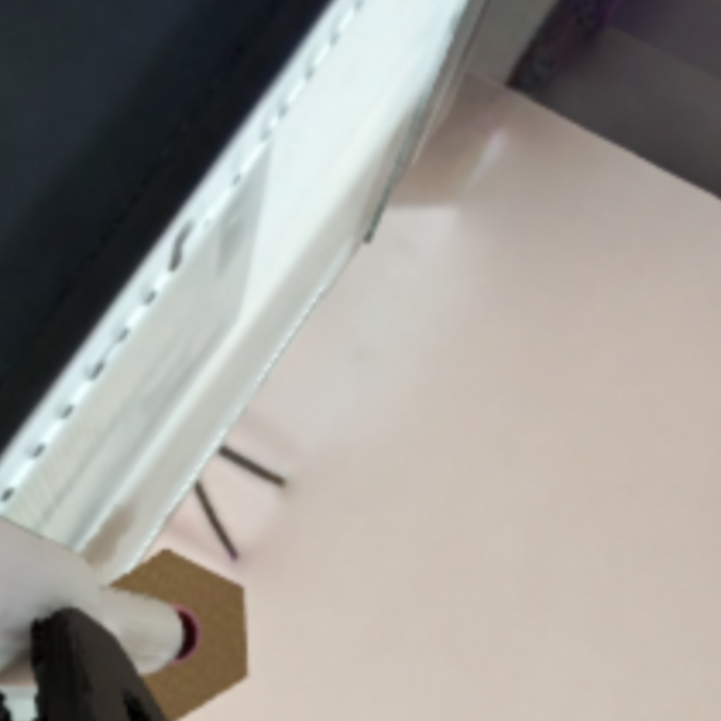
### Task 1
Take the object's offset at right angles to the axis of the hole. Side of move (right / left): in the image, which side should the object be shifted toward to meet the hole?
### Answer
Left
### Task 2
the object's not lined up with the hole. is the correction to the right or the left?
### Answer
to the left
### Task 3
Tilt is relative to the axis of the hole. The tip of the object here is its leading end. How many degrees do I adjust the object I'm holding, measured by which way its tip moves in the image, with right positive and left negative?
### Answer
-14°
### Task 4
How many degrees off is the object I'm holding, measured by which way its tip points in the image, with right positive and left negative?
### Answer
14°
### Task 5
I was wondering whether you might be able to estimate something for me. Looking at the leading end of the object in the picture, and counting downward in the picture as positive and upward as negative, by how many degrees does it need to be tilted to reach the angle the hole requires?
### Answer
-5°
